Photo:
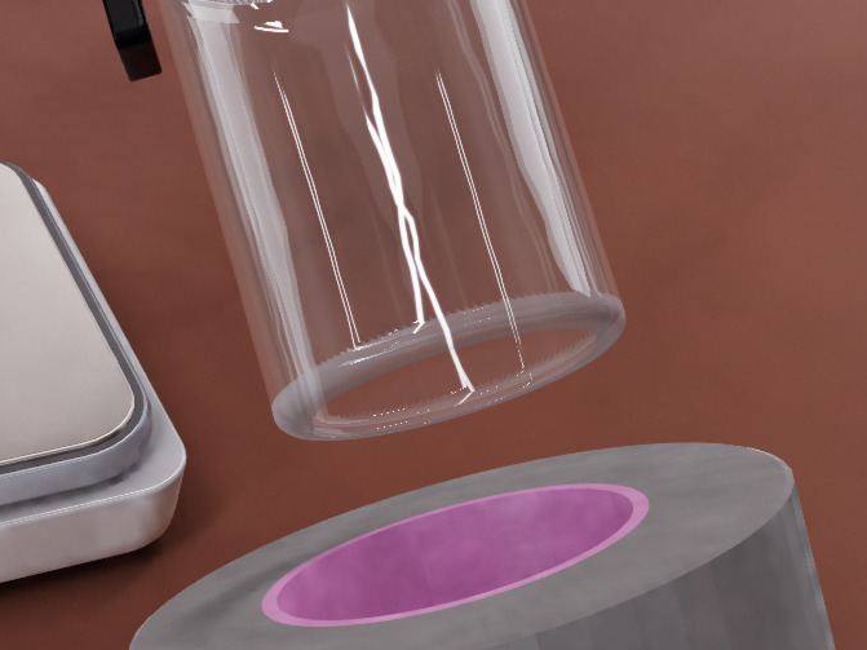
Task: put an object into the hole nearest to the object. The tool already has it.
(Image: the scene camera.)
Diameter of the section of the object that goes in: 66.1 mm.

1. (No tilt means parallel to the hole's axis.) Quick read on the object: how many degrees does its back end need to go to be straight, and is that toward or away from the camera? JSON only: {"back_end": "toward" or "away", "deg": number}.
{"back_end": "toward", "deg": 21}
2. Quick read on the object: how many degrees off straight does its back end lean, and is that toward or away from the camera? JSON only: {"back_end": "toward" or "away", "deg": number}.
{"back_end": "away", "deg": 21}
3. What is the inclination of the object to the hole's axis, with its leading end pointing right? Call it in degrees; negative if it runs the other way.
1
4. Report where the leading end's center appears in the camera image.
(453,384)
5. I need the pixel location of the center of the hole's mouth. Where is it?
(452,550)
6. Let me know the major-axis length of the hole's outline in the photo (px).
369
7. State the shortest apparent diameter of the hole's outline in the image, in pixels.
89
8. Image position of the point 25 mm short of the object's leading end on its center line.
(415,257)
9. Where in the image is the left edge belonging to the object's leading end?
(281,435)
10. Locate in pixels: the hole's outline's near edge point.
(463,598)
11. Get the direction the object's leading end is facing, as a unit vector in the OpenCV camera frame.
[0.27, 0.95, -0.18]
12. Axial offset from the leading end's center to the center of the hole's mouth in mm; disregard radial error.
30 mm
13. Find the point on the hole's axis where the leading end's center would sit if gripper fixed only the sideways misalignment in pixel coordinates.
(409,398)
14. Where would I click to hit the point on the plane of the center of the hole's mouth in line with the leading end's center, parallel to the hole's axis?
(495,537)
